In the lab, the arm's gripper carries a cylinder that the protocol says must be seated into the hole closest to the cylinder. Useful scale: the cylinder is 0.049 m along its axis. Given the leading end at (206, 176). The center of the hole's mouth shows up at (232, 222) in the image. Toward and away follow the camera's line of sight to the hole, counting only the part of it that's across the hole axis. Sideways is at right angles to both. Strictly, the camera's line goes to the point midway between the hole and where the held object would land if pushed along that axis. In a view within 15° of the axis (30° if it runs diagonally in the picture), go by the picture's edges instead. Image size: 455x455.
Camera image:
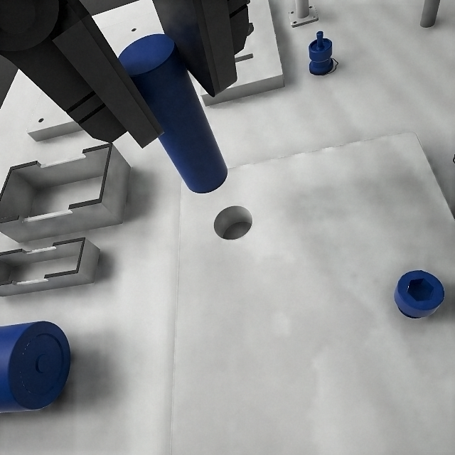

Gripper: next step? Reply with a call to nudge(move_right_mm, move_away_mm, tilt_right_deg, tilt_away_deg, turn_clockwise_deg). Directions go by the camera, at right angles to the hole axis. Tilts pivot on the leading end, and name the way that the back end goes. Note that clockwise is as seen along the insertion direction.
nudge(1.1, -3.1, 0, 1, 0)
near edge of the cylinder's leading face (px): (214, 191)
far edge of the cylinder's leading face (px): (199, 161)
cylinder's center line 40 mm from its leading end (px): (160, 84)
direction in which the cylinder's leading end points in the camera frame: [0.26, 0.49, 0.83]
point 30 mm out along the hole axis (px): (211, 179)
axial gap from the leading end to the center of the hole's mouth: 29.5 mm
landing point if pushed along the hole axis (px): (227, 218)
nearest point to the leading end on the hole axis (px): (212, 180)
